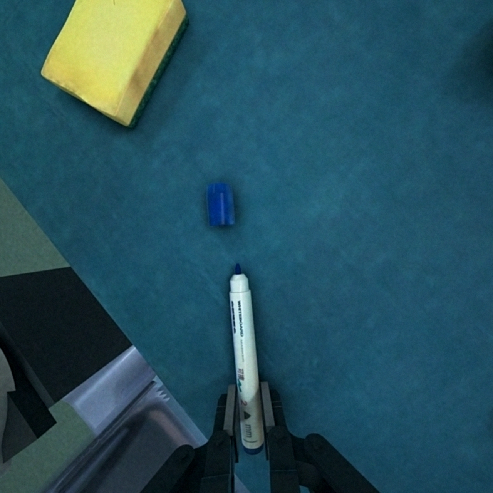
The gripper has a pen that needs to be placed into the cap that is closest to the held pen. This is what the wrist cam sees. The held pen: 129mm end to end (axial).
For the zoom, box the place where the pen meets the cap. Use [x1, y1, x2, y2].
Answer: [160, 220, 270, 330]
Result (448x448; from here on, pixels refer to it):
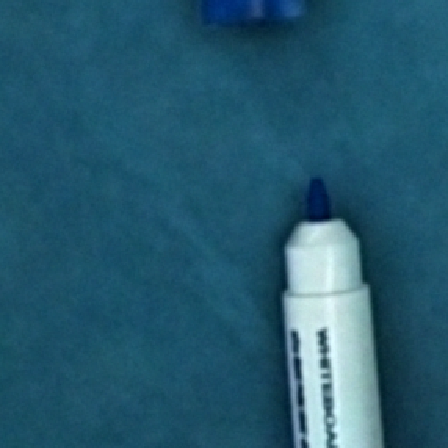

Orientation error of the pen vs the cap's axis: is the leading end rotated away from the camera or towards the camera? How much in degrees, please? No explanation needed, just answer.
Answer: 6° away

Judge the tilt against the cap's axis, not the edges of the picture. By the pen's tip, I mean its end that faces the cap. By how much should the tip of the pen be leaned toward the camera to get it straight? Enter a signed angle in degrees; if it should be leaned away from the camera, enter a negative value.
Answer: 6°

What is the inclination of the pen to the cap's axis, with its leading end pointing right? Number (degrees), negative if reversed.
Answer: 0
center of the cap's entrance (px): [253, 23]
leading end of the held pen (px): [315, 177]
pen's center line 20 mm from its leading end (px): [325, 288]
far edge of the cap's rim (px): [254, 25]
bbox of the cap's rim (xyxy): [215, 19, 291, 26]
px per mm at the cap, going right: 5.6
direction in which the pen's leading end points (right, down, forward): [-0.09, -0.99, 0.06]
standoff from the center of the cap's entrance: 28.8 mm
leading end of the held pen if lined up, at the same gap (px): [266, 181]
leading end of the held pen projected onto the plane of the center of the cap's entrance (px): [303, 19]
